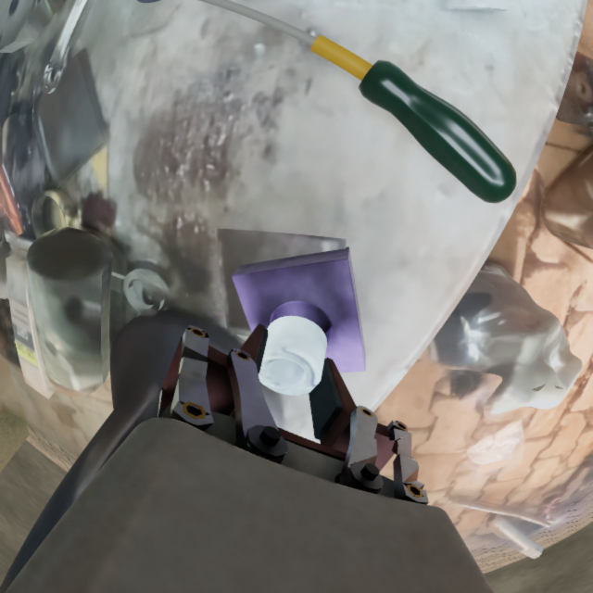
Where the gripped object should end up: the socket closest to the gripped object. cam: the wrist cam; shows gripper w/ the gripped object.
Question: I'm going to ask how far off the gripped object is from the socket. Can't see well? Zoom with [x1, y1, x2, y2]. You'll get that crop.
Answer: [210, 260, 350, 400]
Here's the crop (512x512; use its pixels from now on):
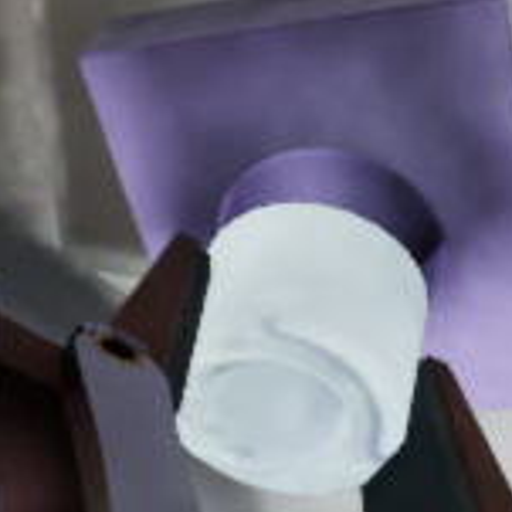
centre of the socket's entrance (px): [329, 249]
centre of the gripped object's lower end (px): [314, 294]
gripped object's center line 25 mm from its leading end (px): [281, 403]
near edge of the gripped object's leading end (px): [339, 209]
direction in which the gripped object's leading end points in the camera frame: [0.19, -0.54, 0.82]
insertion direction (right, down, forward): [0.18, -0.48, 0.86]
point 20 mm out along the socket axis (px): [307, 319]
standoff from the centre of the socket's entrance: 12.6 mm
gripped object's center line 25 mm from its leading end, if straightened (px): [283, 394]
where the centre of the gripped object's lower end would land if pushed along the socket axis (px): [327, 251]
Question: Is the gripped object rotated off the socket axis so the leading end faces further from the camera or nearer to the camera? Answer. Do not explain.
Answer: nearer
